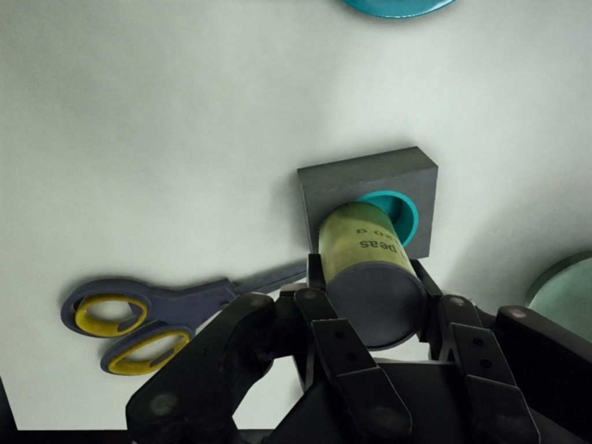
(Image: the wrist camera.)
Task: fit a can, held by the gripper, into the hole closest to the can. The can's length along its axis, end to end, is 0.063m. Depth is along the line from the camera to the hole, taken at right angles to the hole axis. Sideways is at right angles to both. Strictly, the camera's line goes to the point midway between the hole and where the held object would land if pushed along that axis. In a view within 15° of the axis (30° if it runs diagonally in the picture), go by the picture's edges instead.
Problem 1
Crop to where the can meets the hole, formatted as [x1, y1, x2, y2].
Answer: [260, 190, 490, 420]
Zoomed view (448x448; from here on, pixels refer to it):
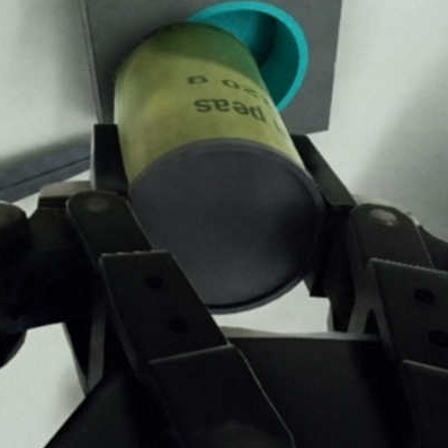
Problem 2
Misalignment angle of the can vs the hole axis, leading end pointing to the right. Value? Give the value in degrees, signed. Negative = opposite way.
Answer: 4
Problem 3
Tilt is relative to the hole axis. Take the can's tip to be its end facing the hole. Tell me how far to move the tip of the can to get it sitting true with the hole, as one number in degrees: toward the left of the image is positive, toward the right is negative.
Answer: 4°
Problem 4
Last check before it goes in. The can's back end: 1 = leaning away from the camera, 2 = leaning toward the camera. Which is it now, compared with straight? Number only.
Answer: 2
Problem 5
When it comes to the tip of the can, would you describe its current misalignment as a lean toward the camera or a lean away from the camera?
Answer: Away
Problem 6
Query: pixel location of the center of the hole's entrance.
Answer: (227, 74)
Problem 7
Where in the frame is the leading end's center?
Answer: (186, 92)
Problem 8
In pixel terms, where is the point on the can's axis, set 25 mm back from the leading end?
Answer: (198, 138)
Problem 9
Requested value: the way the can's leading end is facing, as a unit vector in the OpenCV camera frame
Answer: [0.03, -0.43, 0.90]
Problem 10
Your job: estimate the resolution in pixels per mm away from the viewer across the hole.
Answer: 2.6
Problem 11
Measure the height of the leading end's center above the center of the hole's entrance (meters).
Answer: 0.005 m
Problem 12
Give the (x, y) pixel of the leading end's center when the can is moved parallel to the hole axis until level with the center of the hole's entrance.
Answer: (181, 81)
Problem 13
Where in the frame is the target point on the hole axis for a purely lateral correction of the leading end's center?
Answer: (233, 85)
